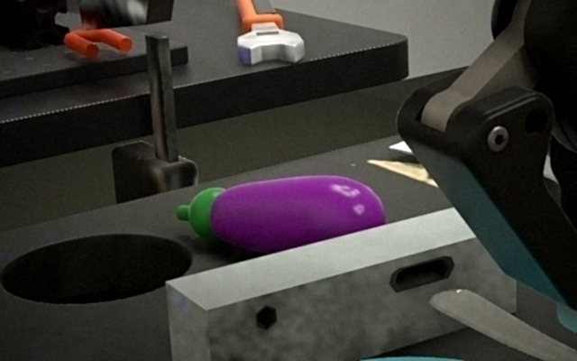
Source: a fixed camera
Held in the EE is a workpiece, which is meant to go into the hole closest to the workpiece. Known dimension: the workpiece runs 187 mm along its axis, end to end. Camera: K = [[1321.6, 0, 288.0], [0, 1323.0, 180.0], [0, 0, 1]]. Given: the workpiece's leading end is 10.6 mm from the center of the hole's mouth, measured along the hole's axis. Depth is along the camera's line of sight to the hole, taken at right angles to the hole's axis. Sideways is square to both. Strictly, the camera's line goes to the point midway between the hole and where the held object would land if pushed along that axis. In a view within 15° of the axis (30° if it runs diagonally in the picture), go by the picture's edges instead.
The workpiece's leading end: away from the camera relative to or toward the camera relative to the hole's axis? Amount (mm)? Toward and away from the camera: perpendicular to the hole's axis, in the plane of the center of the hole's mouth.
away, 2 mm

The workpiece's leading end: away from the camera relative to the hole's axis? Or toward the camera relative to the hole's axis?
away

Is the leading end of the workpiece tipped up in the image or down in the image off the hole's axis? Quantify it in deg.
up, 2°
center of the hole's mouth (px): (422, 273)
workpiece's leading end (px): (443, 293)
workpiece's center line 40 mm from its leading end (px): (525, 341)
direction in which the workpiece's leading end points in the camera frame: [-0.48, -0.26, 0.84]
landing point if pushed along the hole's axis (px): (422, 283)
